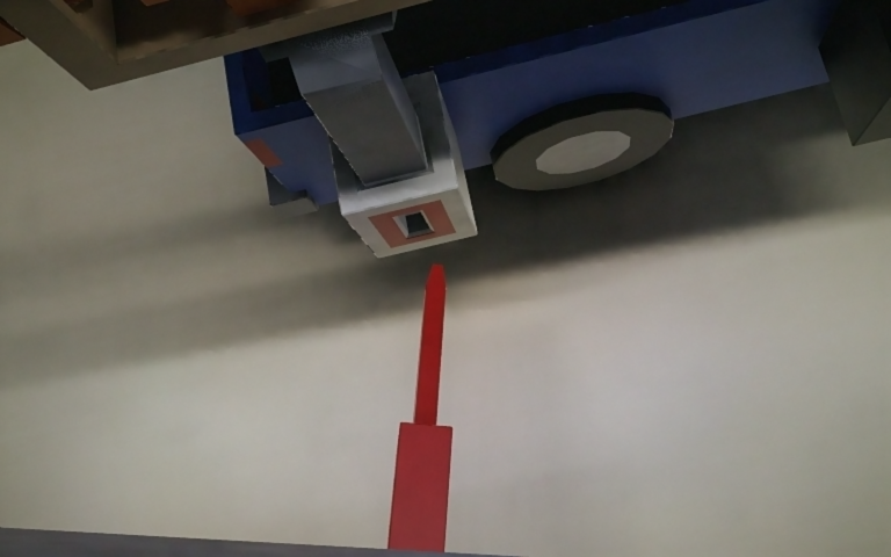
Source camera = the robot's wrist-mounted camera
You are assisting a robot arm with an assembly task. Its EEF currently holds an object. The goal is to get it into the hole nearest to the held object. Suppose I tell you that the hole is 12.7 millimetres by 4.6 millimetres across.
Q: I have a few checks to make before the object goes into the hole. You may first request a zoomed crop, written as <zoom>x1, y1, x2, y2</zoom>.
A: <zoom>330, 160, 580, 410</zoom>
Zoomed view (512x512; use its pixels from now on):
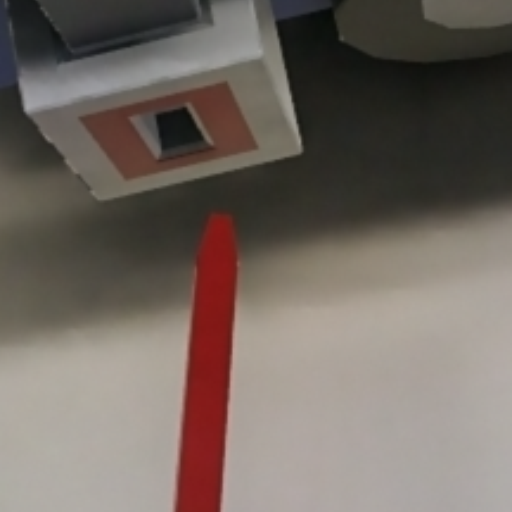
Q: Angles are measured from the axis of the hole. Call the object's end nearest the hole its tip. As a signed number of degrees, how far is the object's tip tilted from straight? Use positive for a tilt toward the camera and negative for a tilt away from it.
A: -14°
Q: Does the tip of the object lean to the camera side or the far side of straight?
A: It leans to the far side, by 14°.
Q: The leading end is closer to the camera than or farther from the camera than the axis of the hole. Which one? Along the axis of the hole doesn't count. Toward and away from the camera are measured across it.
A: Farther
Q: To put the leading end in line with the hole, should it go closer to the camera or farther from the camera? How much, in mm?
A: Closer, 7.4 mm
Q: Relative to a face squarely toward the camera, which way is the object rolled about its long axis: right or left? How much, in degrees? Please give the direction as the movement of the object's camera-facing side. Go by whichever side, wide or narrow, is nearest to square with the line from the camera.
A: Right, 2°
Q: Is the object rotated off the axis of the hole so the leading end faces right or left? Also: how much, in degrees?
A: Right, 14°
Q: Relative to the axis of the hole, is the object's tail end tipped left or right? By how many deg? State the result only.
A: Left, 14°
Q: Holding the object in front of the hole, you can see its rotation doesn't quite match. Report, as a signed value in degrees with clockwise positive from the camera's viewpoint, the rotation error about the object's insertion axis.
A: +14 degrees
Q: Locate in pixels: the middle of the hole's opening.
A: (172, 132)
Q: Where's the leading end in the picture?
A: (219, 227)
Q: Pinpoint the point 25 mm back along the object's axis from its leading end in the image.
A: (199, 465)
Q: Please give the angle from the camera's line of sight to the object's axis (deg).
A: 61°
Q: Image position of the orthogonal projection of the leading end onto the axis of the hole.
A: (187, 212)
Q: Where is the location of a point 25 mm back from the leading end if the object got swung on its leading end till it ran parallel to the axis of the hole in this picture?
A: (267, 477)
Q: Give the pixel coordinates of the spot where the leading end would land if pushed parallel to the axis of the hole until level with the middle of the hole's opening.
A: (204, 150)
